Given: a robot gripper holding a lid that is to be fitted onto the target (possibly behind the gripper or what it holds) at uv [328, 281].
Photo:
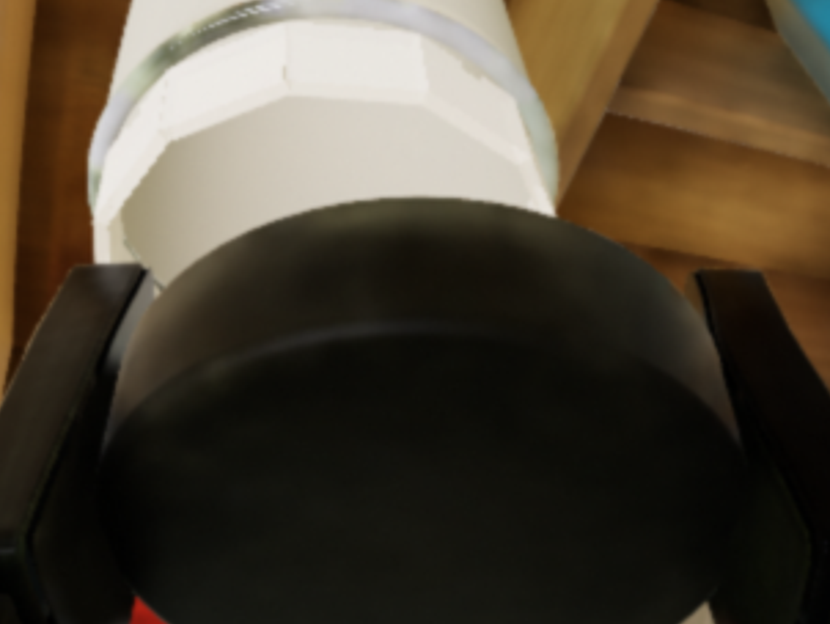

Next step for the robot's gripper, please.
Tilt the lid's rear end 5° right and 3° to the far side, pivoting on its leading end. Move the lid 6.8 mm left and 2.3 mm to the near side. Then slide it straight on.
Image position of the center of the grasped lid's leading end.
(421, 433)
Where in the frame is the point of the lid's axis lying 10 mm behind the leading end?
(422, 530)
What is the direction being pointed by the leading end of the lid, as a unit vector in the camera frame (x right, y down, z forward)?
[-0.04, -0.63, 0.78]
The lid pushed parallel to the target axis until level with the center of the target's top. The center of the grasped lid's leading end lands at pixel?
(401, 291)
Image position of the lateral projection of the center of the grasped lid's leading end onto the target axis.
(338, 424)
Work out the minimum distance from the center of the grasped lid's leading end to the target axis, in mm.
7.1 mm
